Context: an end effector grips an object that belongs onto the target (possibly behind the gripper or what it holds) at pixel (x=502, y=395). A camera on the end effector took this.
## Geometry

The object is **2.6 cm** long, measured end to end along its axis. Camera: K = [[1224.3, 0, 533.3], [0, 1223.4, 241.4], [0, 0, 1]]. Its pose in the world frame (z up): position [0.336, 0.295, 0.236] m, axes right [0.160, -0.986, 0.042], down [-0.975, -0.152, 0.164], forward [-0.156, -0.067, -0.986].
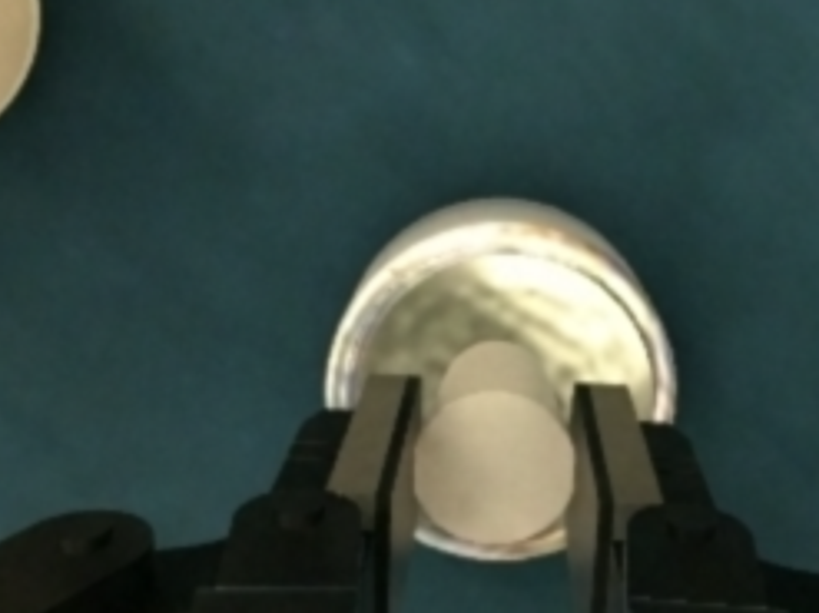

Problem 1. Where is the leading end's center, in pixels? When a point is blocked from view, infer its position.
(496, 388)
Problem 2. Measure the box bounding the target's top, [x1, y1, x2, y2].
[344, 240, 658, 543]
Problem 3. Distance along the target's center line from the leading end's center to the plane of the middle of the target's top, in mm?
32.0 mm
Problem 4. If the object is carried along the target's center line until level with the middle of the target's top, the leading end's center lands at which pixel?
(494, 335)
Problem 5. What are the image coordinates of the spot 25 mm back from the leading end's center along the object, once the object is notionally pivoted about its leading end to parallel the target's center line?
(498, 445)
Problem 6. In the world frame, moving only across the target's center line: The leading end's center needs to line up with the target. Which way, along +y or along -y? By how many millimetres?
-y, 3.0 mm
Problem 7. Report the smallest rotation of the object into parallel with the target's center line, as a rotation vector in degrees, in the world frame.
[0, 7, 0]
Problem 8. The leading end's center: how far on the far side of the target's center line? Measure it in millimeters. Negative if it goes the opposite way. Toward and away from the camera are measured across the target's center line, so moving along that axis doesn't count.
-10.7
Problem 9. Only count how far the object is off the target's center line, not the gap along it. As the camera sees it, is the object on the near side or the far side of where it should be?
the near side
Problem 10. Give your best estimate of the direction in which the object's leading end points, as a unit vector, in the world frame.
[0.12, 0.00, -0.99]
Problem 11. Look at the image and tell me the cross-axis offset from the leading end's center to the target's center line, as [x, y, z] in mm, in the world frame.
[-10.3, -3.0, 0.0]
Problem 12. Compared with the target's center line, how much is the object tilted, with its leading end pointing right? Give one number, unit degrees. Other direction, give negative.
+1.5
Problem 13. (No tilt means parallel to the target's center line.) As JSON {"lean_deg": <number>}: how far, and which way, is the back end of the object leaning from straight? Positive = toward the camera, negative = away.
{"lean_deg": -7.0}
